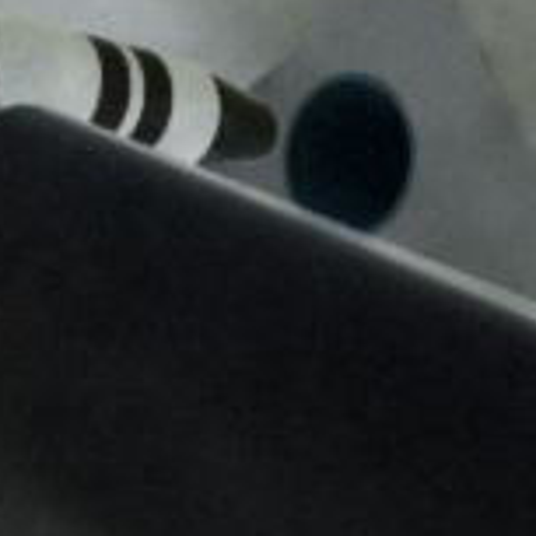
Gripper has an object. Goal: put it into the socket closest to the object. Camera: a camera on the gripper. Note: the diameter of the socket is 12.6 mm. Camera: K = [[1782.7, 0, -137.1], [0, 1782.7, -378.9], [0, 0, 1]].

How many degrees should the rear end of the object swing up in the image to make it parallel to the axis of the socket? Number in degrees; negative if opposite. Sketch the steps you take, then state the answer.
Leading end at (260, 132)
20 mm back along its center line: (68, 86)
If it were straight, that would be at (70, 76)
The difference has a component of 9.9 px down in the image
At about 14.3 px/mm, that's 9.9 / 14.3 = 0.7 mm
Its rear end leans asin(0.7 / 20) = 2° that way, so its leading end points up in the image
Answer: 2
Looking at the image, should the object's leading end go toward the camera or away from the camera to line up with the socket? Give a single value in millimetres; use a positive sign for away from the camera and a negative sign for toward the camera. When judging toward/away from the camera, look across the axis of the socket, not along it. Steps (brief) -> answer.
Leading end at (260, 132), socket at (346, 156)
Gap along the axis ≈ 14.0 mm
Pushed straight in, it lands at (378, 167)
Its miss has a component of 33.3 px toward the camera
Scale that way ≈ 9.88 px/mm
Offset = 33.3 / 9.88 = 3.4 mm
Answer: 3.4
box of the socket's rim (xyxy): [288, 79, 409, 235]
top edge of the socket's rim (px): (363, 80)
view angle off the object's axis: 43 degrees
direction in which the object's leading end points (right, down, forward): [0.80, 0.31, 0.51]
